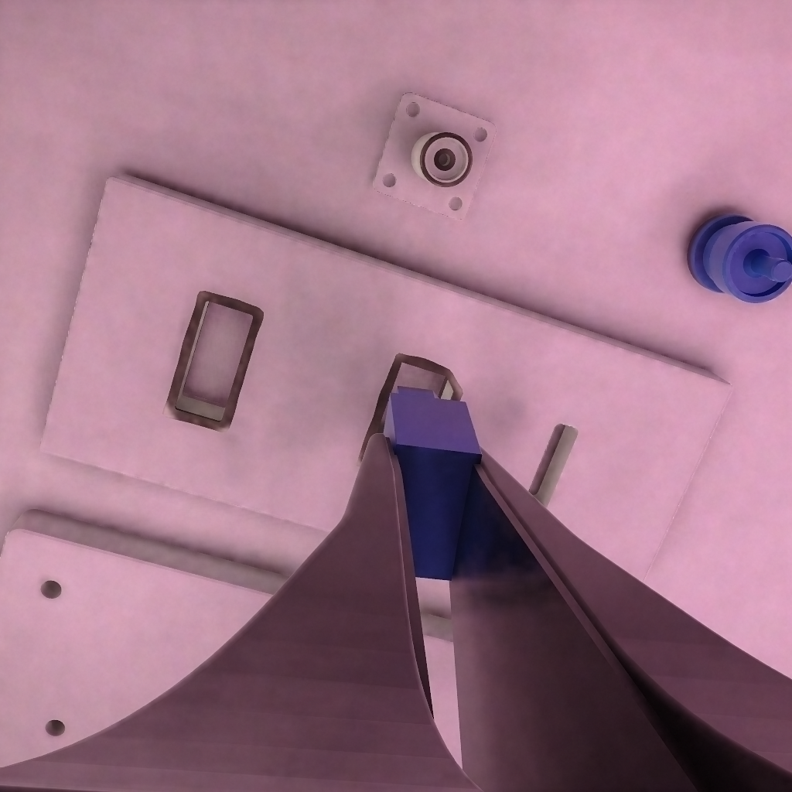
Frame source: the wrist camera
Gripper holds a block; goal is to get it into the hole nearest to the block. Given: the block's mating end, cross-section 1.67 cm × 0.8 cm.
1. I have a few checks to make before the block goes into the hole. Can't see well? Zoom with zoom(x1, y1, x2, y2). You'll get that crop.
zoom(230, 260, 540, 570)
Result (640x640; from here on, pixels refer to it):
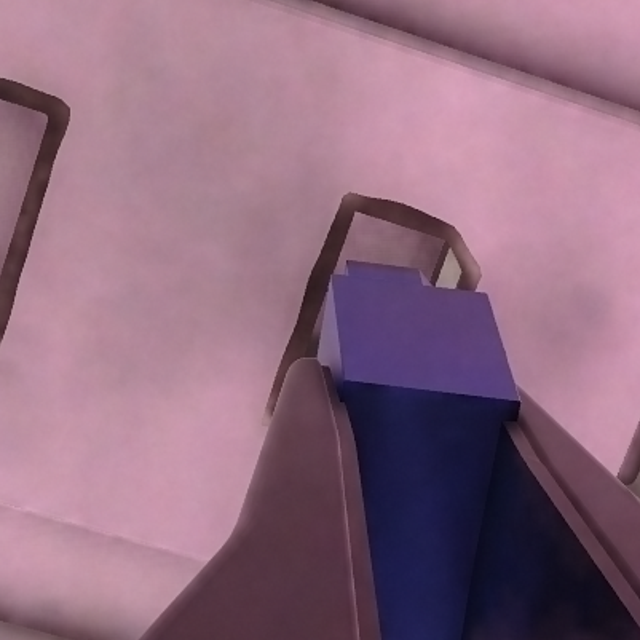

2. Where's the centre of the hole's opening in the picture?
(376, 331)

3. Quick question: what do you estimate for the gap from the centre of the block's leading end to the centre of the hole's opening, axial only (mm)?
12

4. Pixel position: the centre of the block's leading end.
(378, 359)

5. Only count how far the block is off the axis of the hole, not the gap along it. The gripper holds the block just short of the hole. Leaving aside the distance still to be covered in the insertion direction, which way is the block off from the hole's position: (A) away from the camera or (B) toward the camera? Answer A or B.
B

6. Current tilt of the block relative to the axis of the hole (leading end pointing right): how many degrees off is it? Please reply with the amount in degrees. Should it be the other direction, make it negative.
3.3

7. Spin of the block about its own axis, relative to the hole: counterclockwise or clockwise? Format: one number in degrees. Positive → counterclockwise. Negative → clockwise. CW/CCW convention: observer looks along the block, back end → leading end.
10.6

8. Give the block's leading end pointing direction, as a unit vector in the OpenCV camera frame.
[-0.05, -0.40, 0.92]

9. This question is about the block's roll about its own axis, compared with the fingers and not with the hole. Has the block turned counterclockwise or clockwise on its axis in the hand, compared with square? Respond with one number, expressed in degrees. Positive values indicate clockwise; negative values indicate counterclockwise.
1.0

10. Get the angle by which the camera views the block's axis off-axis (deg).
26.2

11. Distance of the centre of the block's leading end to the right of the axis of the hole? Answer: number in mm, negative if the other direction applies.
-1

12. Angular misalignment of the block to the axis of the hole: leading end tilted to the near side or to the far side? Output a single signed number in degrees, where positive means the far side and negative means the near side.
-5.8

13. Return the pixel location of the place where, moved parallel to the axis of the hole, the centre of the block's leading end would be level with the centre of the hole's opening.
(364, 314)

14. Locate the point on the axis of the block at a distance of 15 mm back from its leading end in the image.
(393, 448)
